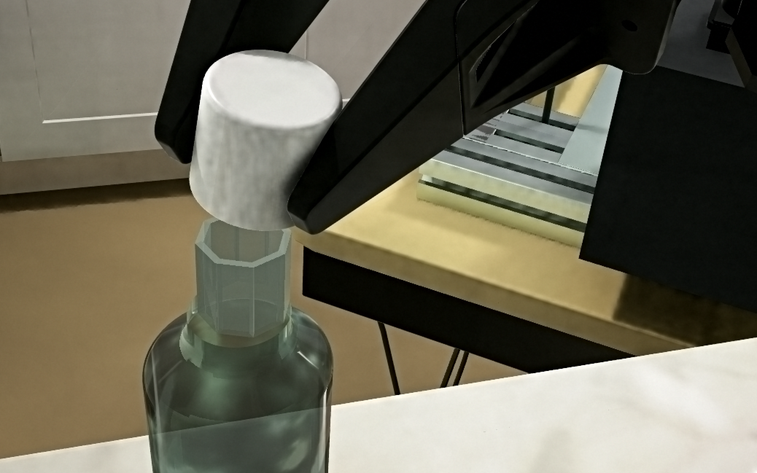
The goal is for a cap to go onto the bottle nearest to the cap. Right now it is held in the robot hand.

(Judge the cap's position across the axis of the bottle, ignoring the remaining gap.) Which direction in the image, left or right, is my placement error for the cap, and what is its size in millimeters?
Right, 2 mm
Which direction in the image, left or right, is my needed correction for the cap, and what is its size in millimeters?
Left, 2 mm
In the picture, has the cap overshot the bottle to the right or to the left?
It has overshot to the right.
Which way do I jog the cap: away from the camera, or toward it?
away
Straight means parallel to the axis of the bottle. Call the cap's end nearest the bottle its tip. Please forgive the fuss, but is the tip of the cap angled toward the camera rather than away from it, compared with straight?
No
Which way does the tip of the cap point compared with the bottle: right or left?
Left
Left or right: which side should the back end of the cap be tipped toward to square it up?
Left
